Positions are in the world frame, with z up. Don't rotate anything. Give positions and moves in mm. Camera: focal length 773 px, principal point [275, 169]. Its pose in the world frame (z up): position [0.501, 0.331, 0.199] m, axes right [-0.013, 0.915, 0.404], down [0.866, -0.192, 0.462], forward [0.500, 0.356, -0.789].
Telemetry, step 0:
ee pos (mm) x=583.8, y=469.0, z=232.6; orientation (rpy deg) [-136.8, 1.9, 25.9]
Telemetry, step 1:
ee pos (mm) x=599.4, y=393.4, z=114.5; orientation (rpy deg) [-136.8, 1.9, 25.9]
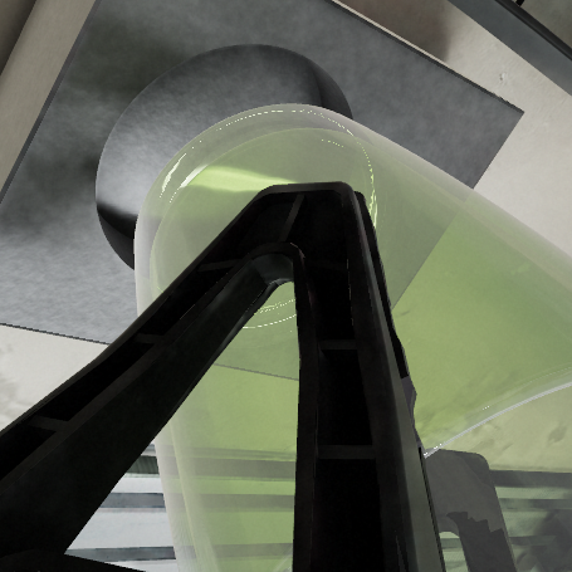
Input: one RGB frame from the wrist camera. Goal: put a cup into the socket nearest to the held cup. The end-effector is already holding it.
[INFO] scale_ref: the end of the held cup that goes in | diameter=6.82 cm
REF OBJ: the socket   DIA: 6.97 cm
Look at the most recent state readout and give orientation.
[-136.8, 1.9, 25.9]
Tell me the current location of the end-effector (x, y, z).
x=599.4, y=393.4, z=114.5
